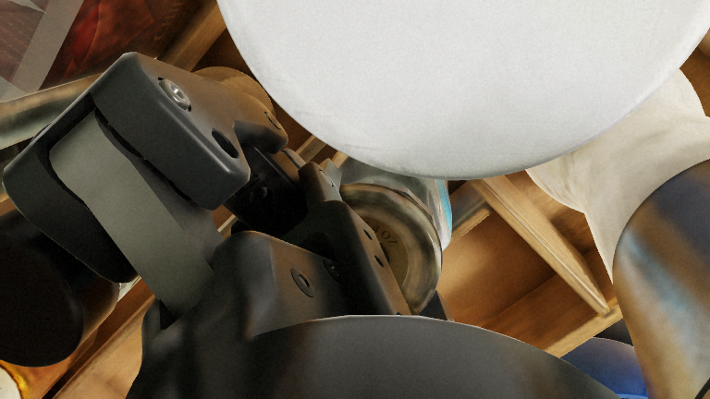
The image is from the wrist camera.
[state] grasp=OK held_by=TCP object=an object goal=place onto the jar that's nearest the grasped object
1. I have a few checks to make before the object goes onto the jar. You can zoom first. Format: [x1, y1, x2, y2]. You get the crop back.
[220, 100, 460, 340]
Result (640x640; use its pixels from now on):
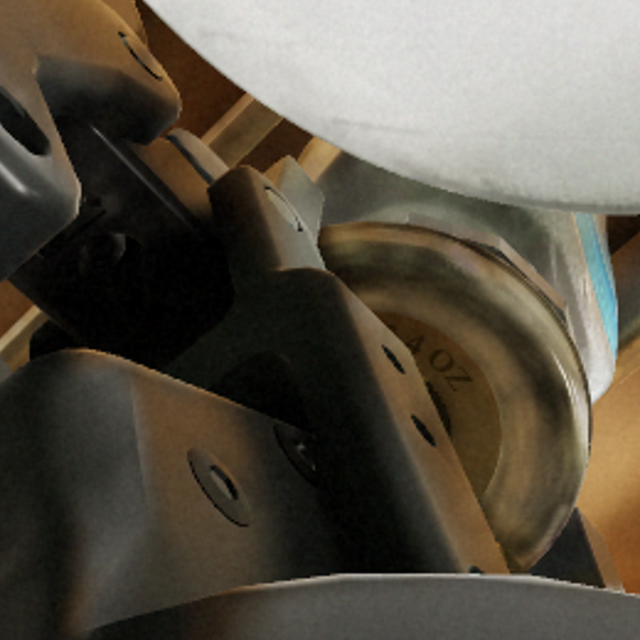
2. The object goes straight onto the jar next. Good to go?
No. Swing the object's tail end 3.5° further from the camera, pivoting on its leading end. Move the object 2.1 mm to the right. Then guide it straight on.
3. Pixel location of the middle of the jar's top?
x=407, y=387
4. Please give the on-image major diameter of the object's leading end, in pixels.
416 px
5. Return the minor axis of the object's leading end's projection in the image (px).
375 px
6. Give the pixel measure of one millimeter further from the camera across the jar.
7.0
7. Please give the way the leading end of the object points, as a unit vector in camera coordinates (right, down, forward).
[0.13, -0.33, 0.94]
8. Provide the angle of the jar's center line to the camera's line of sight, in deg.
28.0°
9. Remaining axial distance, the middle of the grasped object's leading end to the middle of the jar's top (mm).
8.9 mm
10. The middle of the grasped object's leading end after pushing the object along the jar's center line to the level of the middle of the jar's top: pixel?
x=391, y=384
